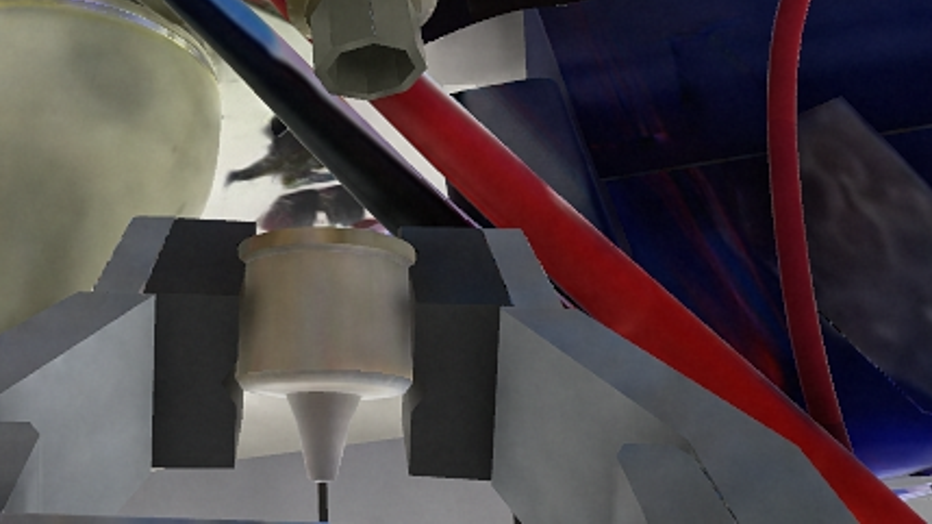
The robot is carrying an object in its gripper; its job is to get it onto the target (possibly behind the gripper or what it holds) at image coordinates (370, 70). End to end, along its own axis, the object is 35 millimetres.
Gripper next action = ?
Swing the object's back end 5° right and 6° closer to the camera, pivoting on its leading end. Shift the object 7.1 mm right and 8.7 mm closer to the camera. Then push it straight on.

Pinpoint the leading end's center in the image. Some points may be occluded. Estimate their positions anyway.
[326, 253]

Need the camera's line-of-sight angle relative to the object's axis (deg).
76

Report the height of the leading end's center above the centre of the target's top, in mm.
17.1

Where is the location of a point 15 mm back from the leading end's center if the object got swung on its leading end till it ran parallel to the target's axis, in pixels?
[336, 419]

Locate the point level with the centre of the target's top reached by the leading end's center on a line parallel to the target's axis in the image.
[317, 113]
